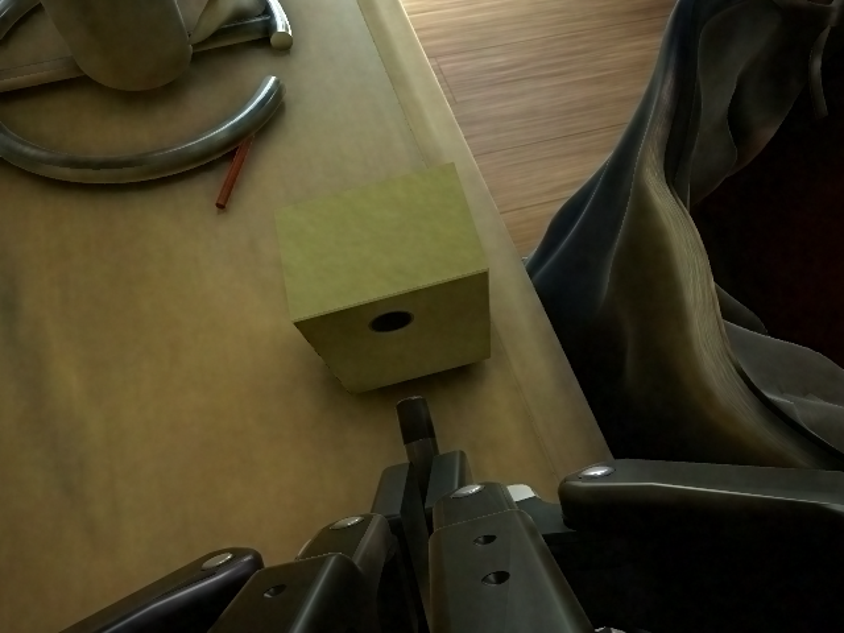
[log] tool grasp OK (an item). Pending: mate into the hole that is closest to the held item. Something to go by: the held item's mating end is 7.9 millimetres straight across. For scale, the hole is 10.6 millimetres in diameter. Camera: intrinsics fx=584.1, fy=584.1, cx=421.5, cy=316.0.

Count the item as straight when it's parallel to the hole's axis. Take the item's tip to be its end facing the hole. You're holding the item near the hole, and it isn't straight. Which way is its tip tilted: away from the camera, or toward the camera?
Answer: toward

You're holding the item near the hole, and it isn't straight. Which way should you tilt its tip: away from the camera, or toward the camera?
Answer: away

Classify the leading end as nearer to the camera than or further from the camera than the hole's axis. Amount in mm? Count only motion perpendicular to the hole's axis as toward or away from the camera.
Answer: further, 0.4 mm

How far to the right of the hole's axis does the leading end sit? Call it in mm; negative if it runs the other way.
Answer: 0.1
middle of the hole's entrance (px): [391, 322]
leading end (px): [410, 399]
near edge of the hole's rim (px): [389, 313]
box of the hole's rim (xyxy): [370, 311, 411, 331]
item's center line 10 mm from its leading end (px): [419, 440]
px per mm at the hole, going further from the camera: 1.6
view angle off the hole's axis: 65.0 degrees
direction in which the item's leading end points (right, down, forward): [-0.24, -0.92, 0.32]
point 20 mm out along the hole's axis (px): [408, 394]
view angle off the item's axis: 78.8 degrees
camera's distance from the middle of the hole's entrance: 15.0 cm
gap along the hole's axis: 21.1 mm
